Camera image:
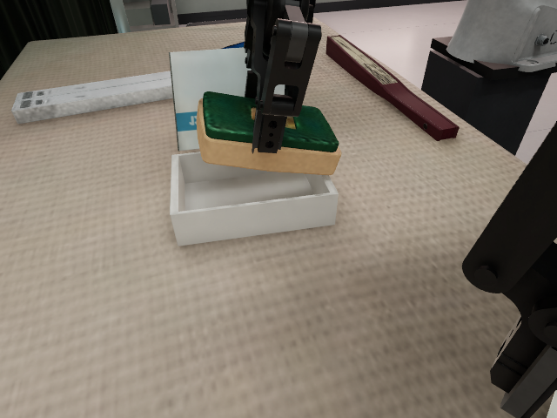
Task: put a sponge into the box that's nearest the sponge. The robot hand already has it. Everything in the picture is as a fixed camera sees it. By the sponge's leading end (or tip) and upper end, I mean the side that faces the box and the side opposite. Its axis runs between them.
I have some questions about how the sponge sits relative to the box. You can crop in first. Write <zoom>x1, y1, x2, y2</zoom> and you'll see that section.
<zoom>150, 40, 480, 370</zoom>
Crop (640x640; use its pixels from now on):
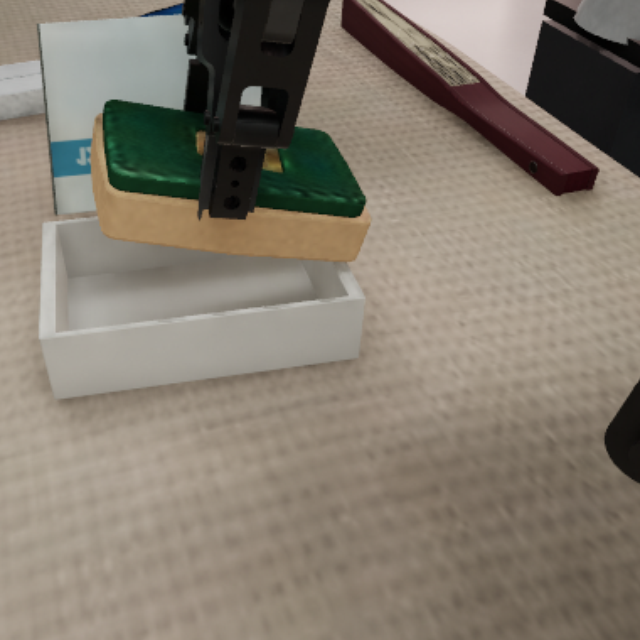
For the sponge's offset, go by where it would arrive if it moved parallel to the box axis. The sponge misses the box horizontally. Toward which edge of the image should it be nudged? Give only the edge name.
left
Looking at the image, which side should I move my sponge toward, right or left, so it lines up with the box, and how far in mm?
Left, 14 mm
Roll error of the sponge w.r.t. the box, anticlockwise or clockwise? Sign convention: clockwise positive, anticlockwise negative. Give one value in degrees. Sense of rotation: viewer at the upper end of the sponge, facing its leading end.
0
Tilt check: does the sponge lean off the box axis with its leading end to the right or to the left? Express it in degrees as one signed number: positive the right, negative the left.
-14
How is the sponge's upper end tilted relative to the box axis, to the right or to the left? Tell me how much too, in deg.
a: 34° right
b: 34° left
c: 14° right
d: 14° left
c
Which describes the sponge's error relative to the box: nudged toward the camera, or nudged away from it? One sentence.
It's nudged away from the camera.
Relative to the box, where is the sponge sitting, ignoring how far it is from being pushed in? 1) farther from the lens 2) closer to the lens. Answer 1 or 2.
1
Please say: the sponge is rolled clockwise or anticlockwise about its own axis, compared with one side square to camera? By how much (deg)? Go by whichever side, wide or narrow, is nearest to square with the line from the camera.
Anticlockwise, 15°
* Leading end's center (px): (221, 209)
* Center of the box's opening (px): (193, 256)
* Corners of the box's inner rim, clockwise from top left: (58, 221), (302, 196), (349, 295), (54, 331)
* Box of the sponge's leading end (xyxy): [89, 154, 360, 268]
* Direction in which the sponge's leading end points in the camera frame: [-0.23, 0.75, 0.62]
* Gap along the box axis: 21 mm
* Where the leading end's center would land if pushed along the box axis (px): (222, 249)
